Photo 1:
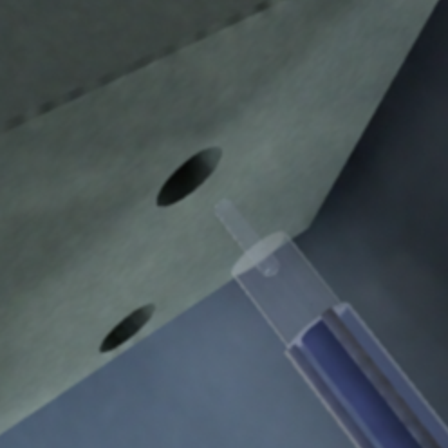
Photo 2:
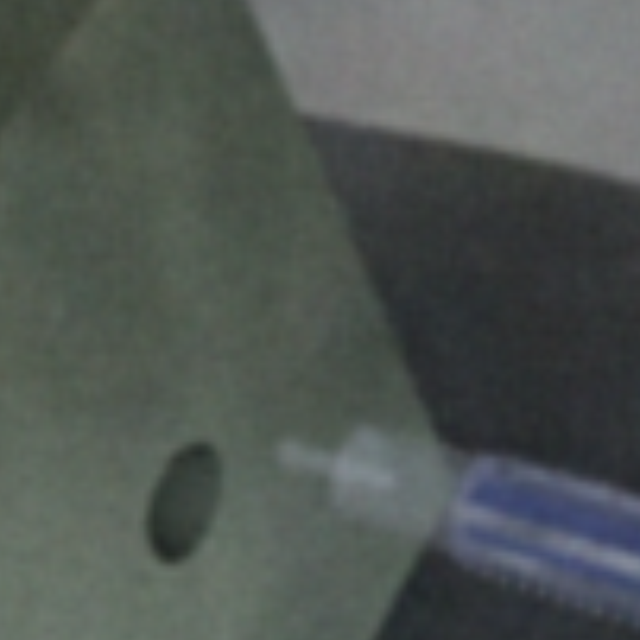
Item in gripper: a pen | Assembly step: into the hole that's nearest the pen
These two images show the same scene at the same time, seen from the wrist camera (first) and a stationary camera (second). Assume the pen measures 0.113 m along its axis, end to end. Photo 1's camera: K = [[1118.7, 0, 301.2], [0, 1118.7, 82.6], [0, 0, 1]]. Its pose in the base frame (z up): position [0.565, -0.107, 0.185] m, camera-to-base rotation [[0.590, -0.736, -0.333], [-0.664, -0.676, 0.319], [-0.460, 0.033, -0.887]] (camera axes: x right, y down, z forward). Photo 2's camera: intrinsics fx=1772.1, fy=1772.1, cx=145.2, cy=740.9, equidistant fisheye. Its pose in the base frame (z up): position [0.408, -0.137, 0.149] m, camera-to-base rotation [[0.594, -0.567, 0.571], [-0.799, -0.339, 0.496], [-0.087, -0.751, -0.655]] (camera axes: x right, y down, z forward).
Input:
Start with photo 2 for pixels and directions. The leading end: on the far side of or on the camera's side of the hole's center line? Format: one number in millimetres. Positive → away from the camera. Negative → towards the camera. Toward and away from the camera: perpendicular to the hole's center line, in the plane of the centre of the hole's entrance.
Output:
-0.6

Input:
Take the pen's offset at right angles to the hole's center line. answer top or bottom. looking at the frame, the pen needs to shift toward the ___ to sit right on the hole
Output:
bottom

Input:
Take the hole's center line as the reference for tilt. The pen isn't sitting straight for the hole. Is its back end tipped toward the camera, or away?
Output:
Toward

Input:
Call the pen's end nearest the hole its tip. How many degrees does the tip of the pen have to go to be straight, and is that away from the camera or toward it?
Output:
4°, toward the camera
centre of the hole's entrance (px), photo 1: x=189, y=176
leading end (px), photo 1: x=219, y=202
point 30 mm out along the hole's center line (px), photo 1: x=355, y=360
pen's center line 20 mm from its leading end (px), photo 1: x=325, y=338
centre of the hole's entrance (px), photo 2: x=185, y=503
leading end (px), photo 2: x=277, y=449
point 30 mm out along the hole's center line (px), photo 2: x=516, y=616
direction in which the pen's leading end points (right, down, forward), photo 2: [-0.76, -0.32, 0.56]
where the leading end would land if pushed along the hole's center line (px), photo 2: x=206, y=427
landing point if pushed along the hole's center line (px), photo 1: x=181, y=160

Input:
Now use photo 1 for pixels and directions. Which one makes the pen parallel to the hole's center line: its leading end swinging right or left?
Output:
left

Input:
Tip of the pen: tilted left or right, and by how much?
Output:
Right by 4°

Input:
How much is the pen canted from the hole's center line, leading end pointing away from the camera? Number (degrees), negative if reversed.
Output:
1

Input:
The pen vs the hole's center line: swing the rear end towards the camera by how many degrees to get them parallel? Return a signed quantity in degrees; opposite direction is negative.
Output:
-1
